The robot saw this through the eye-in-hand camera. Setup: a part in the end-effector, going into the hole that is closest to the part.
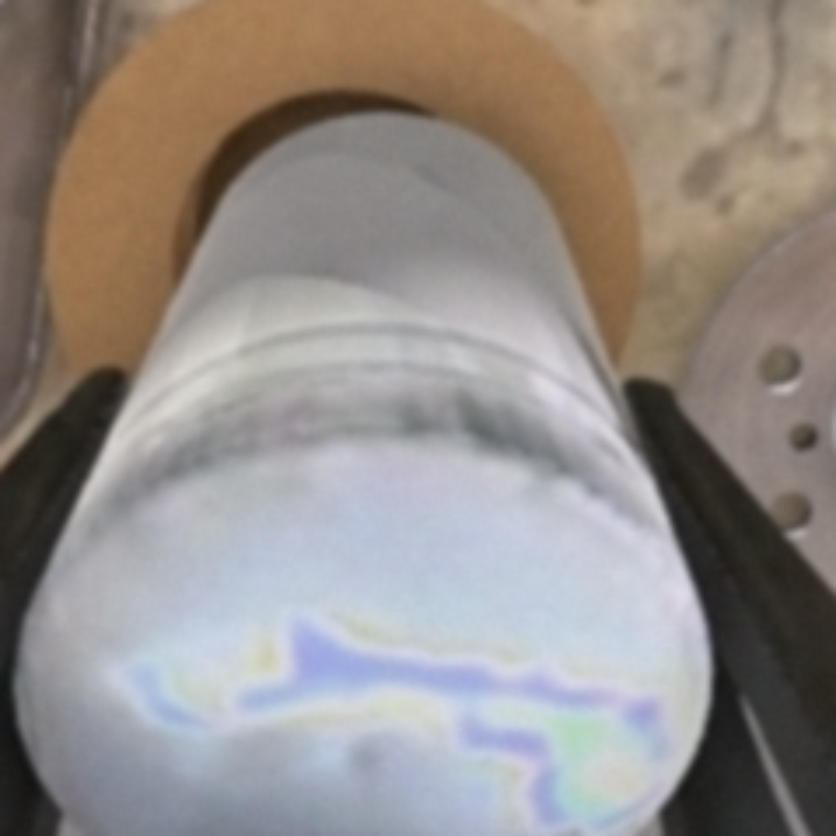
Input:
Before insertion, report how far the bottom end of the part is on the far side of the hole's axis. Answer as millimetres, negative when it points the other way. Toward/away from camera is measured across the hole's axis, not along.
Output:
-1
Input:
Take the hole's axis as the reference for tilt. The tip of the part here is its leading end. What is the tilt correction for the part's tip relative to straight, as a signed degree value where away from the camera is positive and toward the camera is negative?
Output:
+11°
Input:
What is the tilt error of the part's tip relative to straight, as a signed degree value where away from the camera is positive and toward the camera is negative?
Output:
-11°
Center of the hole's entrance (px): (345,265)
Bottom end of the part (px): (384,285)
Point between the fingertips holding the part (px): (378,408)
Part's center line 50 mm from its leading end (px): (379,591)
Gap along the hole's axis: 10 mm
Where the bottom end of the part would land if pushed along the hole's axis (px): (385,262)
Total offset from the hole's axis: 7 mm
